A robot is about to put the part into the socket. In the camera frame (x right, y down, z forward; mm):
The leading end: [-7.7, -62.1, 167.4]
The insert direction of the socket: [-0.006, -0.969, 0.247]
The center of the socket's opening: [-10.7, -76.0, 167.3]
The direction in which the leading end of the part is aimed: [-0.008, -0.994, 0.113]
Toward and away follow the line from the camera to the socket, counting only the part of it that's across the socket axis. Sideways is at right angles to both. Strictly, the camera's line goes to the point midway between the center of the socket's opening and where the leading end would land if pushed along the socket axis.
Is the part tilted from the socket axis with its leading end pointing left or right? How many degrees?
Left, 1°
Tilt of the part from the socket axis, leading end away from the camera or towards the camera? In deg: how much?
Towards, 8°
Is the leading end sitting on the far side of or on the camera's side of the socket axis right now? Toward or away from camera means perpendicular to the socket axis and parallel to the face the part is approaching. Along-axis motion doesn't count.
Far side
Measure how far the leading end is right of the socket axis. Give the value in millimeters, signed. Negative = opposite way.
+3
